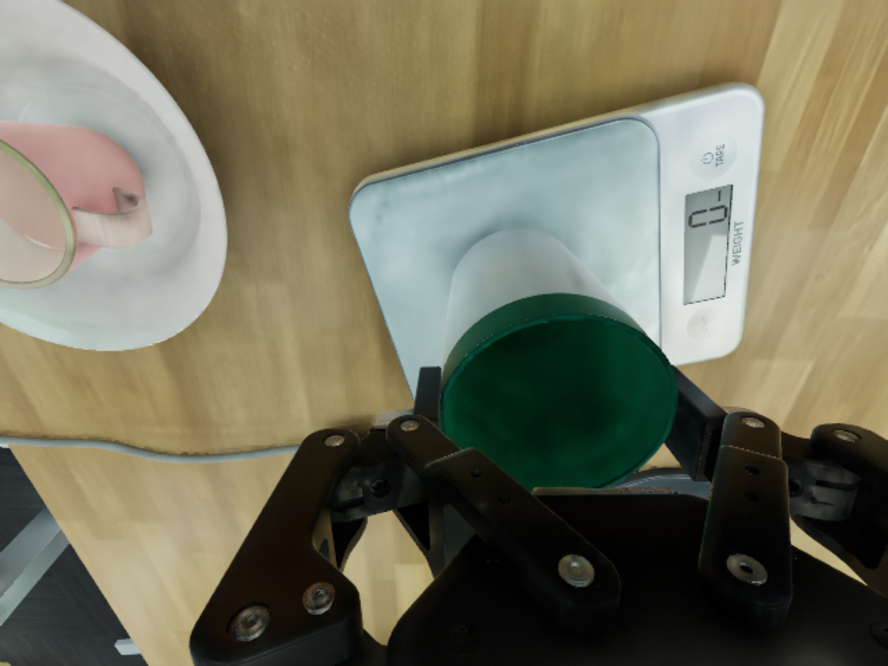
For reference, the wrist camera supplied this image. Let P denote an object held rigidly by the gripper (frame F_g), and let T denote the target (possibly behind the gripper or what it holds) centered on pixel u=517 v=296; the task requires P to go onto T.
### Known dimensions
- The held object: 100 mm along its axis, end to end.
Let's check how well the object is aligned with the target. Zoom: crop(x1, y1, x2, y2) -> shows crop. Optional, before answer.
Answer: crop(180, 0, 730, 550)
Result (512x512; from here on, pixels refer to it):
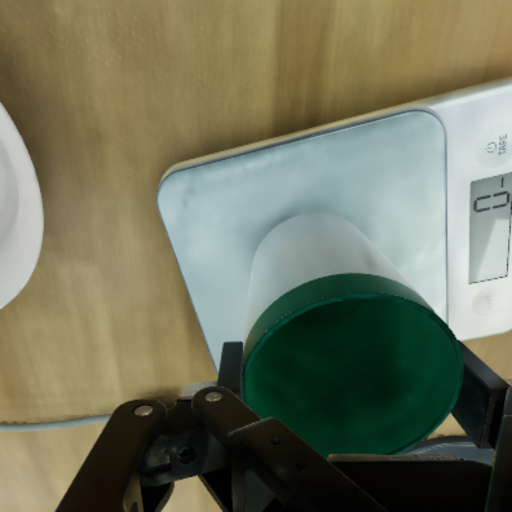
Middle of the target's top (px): [314, 276]
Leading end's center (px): [311, 270]
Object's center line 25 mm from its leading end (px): [318, 291]
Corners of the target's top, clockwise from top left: [145, 178], [447, 99], [449, 354], [223, 395]
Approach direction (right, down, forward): [0.01, -0.51, 0.86]
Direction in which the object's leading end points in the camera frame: [0.00, -0.49, 0.87]
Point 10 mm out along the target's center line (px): [316, 284]
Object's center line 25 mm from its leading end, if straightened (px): [317, 291]
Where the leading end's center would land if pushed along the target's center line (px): [308, 261]

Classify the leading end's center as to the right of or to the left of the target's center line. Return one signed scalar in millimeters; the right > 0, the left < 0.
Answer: -1

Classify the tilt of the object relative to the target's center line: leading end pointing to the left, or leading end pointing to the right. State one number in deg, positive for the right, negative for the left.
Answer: -0.8

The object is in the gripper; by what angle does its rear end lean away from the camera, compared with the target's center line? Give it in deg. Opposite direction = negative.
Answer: -0.5

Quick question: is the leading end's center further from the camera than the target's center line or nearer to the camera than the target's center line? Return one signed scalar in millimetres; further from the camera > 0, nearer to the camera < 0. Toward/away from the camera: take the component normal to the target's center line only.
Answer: -10

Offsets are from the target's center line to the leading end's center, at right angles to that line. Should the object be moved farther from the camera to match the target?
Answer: Yes
